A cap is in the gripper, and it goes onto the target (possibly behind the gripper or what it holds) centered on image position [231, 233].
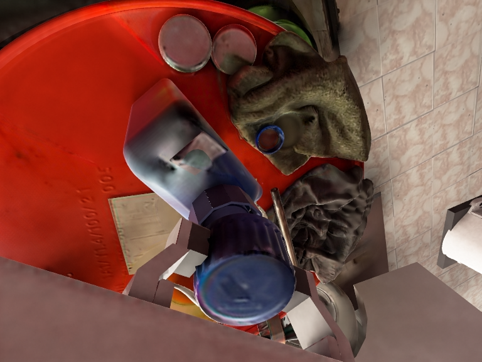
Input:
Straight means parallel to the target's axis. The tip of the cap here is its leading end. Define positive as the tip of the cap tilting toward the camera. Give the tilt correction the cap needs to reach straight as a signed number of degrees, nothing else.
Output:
4
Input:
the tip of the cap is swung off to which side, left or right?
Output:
right
